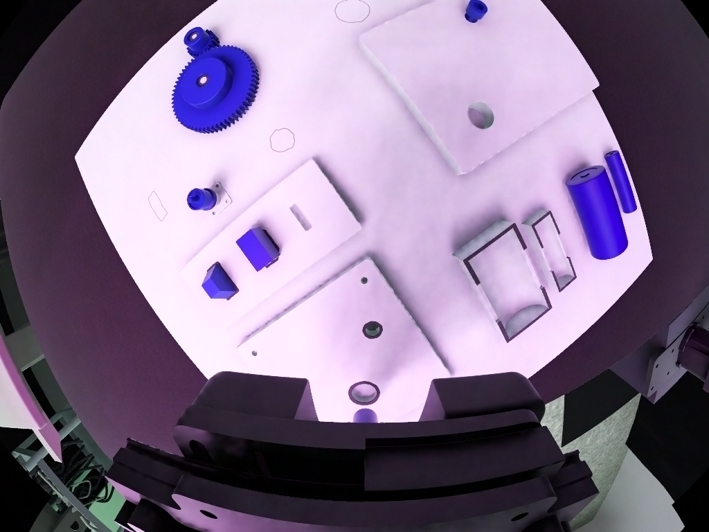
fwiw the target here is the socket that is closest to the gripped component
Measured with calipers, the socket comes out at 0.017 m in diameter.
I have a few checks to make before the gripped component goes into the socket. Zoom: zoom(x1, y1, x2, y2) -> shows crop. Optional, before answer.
zoom(320, 360, 420, 460)
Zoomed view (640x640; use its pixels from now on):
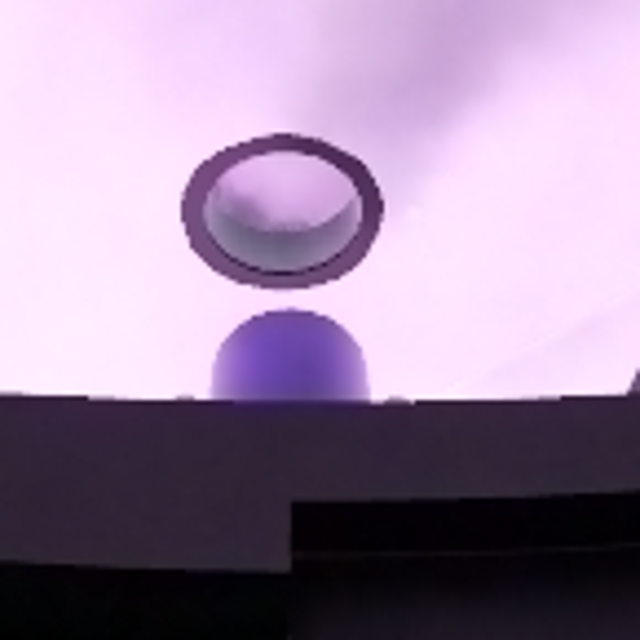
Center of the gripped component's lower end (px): (289, 377)
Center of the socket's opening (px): (283, 215)
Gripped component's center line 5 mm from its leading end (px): (289, 396)
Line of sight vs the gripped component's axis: 22 degrees
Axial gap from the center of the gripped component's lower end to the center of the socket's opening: 23 mm
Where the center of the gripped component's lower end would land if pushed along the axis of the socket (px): (287, 241)
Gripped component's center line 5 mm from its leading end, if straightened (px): (290, 411)
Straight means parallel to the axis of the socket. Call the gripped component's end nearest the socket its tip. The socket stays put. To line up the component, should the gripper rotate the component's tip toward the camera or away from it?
Rotate the tip 20° toward the camera.
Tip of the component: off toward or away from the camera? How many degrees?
Away, 20°
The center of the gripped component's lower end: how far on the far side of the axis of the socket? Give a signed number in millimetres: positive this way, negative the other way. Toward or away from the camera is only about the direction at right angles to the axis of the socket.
4
